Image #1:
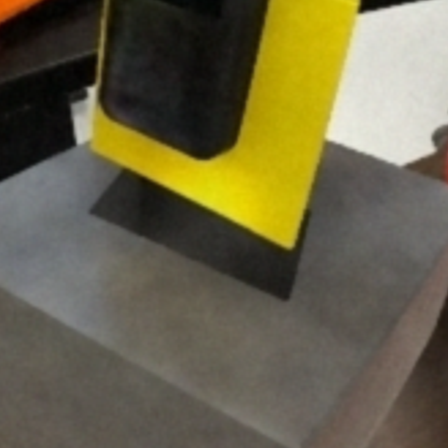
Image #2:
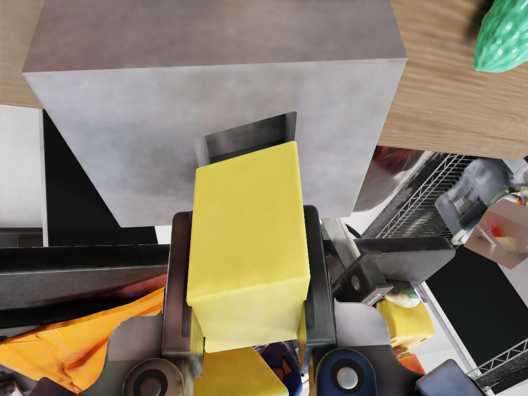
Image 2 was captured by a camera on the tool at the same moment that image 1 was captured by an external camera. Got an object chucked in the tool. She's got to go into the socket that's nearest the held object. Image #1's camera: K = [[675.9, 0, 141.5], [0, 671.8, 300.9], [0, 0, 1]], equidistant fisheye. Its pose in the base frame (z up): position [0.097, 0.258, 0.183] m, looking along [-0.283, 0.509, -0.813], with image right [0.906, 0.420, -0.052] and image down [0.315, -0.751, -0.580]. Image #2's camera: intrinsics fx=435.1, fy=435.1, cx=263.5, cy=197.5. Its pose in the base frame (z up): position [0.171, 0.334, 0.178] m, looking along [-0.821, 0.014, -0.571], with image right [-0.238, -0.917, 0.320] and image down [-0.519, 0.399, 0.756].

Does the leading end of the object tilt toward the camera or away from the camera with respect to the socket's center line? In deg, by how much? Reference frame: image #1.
Away, 3°
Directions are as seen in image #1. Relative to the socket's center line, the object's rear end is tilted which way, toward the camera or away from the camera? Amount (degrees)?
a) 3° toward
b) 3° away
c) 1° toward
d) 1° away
a
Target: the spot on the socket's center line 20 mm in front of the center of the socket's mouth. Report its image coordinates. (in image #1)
(212, 108)
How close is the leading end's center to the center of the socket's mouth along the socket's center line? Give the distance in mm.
10 mm
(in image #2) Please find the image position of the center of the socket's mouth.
(245, 167)
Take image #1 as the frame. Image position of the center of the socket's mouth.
(203, 210)
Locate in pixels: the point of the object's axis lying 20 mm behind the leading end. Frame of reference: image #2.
(249, 257)
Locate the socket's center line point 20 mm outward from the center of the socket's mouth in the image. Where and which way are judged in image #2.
(248, 225)
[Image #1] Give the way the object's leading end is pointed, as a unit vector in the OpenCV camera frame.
[-0.11, 0.75, 0.66]
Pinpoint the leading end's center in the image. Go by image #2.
(247, 197)
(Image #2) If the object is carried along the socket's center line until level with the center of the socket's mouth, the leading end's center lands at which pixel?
(246, 168)
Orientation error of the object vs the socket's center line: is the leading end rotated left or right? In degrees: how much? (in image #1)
Left, 5°
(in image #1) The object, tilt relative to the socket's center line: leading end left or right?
Left
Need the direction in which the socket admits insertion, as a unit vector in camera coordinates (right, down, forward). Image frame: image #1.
[-0.03, 0.79, 0.62]
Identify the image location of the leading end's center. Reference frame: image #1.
(205, 158)
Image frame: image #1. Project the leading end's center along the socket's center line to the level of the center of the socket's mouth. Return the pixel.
(200, 210)
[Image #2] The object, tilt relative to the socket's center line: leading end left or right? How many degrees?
0°
